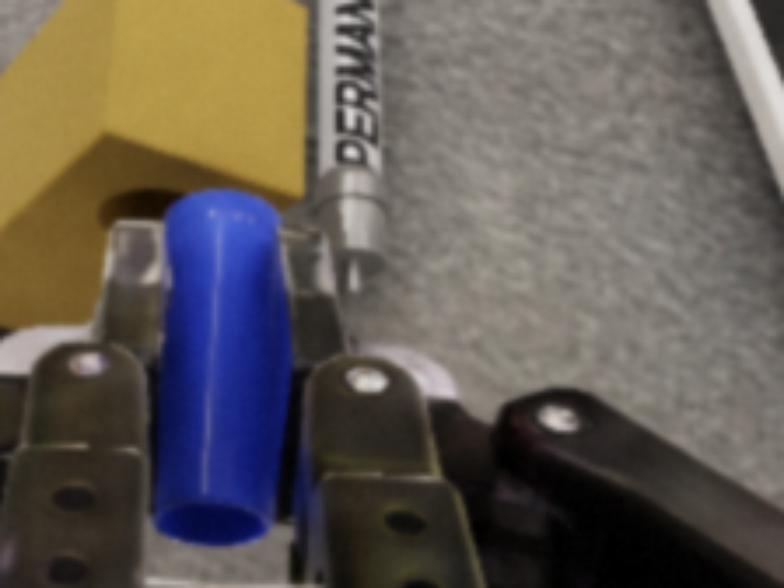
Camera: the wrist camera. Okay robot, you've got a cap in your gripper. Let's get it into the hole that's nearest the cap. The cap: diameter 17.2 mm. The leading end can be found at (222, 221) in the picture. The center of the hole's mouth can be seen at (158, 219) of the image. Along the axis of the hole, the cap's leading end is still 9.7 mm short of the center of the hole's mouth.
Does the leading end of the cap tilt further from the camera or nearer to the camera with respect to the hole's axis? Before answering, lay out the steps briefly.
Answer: Leading end at (222, 221)
30 mm back along its center line: (215, 412)
If it were straight, that would be at (213, 422)
The difference has a component of 8.7 px nearer to the camera
At about 2.64 px/mm, that's 8.7 / 2.64 = 3.3 mm
Its tail end leans asin(3.3 / 30) = 6° that way, so its leading end points further from the camera
Answer: further

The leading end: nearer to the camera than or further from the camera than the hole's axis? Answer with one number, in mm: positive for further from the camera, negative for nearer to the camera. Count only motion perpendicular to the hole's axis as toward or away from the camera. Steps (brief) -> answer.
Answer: Leading end at (222, 221), hole at (158, 219)
Gap along the axis ≈ 9.7 mm
Pushed straight in, it lands at (225, 162)
Its miss has a component of 60.1 px nearer to the camera
Scale that way ≈ 3.2 px/mm
Offset = 60.1 / 3.2 = 18.8 mm
Answer: -18.8

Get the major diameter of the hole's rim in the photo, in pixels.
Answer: 123 px

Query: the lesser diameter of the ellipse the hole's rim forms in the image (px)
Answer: 57 px

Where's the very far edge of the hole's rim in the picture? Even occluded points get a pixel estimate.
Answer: (157, 246)

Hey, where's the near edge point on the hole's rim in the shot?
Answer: (158, 189)

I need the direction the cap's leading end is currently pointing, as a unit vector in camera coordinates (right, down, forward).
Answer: [0.06, -0.81, 0.58]

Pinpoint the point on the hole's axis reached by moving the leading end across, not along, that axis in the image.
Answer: (154, 274)
